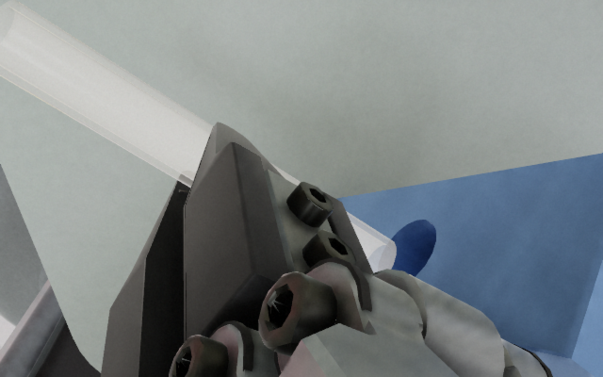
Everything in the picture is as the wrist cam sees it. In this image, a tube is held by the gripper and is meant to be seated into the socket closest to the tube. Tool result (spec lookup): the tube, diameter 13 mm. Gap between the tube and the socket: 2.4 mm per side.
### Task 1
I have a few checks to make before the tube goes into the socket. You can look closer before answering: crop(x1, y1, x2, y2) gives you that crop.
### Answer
crop(290, 190, 440, 340)
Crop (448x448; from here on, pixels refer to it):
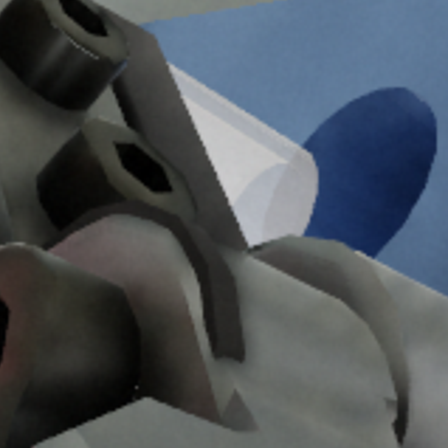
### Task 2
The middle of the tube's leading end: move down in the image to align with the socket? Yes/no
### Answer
No
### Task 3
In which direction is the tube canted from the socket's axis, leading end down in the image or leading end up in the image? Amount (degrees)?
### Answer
Up, 4°
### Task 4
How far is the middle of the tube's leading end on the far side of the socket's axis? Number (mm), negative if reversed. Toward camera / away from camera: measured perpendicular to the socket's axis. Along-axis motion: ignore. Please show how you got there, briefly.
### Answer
Leading end at [259, 220], socket at [345, 186]
Gap along the axis ≈ 2.1 mm
Pushed straight in, it lands at [279, 234]
Its miss has a component of 25.0 px away from the camera
Scale that way ≈ 7.06 px/mm
Offset = 25.0 / 7.06 = 3.5 mm
Answer: 3.5
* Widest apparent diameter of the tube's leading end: 167 px
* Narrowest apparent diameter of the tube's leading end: 84 px
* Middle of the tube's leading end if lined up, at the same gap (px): [325, 171]
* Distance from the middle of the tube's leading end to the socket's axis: 6.9 mm
